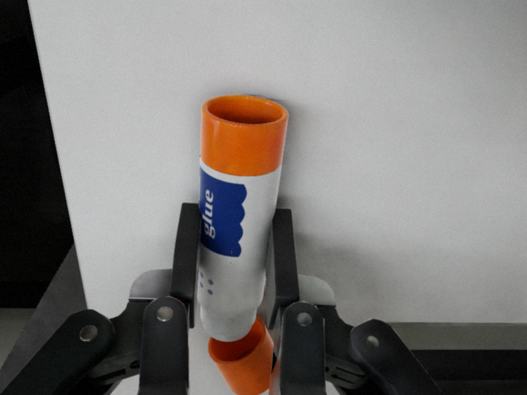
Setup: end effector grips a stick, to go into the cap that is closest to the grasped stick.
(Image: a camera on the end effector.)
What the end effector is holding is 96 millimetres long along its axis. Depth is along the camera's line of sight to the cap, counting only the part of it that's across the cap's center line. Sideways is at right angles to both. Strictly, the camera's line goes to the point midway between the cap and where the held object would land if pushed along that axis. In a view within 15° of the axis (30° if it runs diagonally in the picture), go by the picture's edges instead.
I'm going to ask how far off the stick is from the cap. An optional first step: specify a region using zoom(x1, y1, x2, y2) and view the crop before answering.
zoom(80, 125, 350, 395)
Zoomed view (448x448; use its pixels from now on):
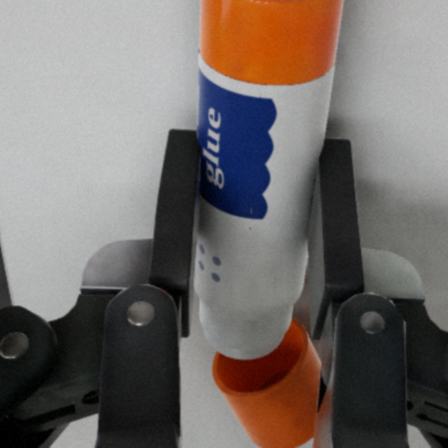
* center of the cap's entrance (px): (259, 352)
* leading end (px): (244, 326)
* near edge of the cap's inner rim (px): (276, 383)
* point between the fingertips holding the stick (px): (258, 164)
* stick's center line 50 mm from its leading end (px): (257, 170)
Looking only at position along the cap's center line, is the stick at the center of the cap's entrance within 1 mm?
no
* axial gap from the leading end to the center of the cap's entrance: 11 mm
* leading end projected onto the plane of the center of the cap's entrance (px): (259, 353)
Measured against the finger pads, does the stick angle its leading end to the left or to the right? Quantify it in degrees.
0°
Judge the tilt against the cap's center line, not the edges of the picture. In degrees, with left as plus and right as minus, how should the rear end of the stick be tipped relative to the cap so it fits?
+22°
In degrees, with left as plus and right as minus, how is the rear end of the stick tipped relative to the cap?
-22°
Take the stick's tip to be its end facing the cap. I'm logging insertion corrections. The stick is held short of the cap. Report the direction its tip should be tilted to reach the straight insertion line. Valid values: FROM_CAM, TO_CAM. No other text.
TO_CAM
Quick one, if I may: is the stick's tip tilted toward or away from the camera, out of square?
Away
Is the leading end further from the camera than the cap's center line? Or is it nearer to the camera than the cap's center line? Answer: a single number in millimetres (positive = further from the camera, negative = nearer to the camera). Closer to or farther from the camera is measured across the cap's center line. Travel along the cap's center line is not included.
0
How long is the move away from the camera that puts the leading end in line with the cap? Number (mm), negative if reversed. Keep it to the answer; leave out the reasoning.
0
